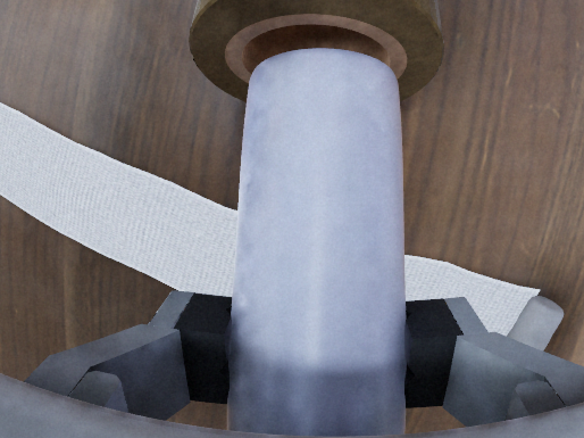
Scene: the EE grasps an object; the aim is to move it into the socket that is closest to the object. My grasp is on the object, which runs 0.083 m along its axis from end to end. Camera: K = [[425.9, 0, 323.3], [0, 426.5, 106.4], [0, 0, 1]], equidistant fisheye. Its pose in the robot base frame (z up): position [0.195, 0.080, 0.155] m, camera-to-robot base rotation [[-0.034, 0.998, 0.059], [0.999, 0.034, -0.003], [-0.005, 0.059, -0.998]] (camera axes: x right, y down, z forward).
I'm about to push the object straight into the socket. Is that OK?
Not yet. Shift the object 2 mm left and 1 mm toward the camera. Then slide it straight in.
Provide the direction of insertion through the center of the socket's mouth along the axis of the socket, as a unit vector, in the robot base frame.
[-0.87, 0.00, -0.49]
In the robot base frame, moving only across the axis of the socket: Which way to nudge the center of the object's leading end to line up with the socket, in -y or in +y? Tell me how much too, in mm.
-y, 2 mm
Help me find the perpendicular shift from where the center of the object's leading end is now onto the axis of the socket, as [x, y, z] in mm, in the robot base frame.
[-0.3, -2.2, 0.6]
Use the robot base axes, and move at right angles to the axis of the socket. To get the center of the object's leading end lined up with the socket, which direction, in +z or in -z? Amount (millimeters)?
+z, 1 mm
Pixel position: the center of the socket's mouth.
[315, 63]
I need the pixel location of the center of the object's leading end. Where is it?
[323, 80]
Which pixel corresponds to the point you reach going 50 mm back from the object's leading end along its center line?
[318, 300]
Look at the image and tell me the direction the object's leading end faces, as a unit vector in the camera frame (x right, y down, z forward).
[0.02, -0.90, 0.43]
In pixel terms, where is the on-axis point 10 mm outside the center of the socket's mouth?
[313, 100]
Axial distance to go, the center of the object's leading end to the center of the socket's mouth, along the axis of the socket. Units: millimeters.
4 mm
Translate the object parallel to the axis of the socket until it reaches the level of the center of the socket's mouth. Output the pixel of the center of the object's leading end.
[324, 65]
